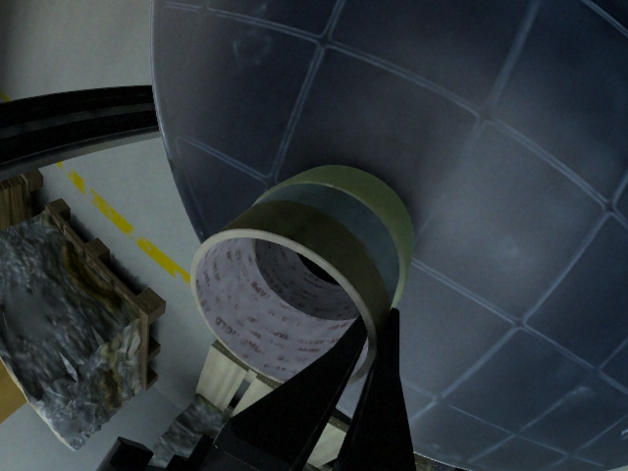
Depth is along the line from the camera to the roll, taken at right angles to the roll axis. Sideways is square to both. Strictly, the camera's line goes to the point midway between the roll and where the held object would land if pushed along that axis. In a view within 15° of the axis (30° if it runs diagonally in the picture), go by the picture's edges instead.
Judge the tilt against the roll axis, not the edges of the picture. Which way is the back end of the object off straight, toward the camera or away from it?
Away from the camera, by 5.0°.

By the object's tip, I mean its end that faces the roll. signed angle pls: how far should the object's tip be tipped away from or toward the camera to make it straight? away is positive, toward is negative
+5.0°

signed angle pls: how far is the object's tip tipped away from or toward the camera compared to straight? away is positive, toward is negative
-5.0°

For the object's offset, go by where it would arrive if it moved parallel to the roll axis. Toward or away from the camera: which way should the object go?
Away from the camera

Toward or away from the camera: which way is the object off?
Toward the camera

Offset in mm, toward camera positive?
8.0 mm
